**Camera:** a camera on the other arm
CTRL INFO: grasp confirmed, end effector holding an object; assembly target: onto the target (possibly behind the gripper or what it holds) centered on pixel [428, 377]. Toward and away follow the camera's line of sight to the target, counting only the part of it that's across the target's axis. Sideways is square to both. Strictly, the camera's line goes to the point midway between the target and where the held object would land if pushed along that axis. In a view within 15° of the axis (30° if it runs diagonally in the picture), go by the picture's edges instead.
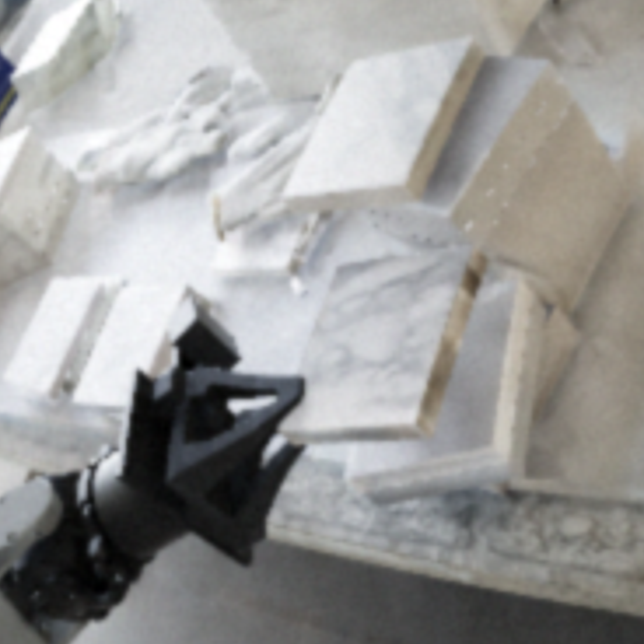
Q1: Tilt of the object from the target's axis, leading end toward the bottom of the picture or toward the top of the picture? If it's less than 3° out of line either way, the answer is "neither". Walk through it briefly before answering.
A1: Leading end at (387, 353)
10 mm back along its center line: (376, 341)
If it were straight, that would be at (376, 342)
The difference has a component of 0.0 px toward the top of the picture
At about 1.99 px/mm, that's 0.0 / 1.99 = 0.0 mm
Its top leans asin(0.0 / 10) = 0° that way
=> neither
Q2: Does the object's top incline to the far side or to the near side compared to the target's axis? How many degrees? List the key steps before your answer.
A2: If it were straight, the object would be seen about 53° from end-on
It's seen about 54° from end-on
Its top leans 54 - 53 = 1° to the far side, so its leading end points to the near side
=> far side, 1°
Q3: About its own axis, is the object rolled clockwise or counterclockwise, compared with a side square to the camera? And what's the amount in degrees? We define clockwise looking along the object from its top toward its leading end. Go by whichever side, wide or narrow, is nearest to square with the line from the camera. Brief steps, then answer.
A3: Across its leading end, its midline runs from (358, 442) to (417, 270)
Square to the camera, that would run from (328, 430) to (449, 278)
So it's rolled about 32° counterclockwise
=> counterclockwise, 32°
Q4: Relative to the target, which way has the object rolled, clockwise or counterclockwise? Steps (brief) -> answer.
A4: Across its leading end, its midline runs from (358, 442) to (417, 270)
Matched to the target, that would run from (370, 441) to (406, 273)
So it's rolled about 10° clockwise
=> clockwise
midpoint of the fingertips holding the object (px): (313, 398)
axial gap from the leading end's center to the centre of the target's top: 26.8 mm
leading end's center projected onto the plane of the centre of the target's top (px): (416, 381)
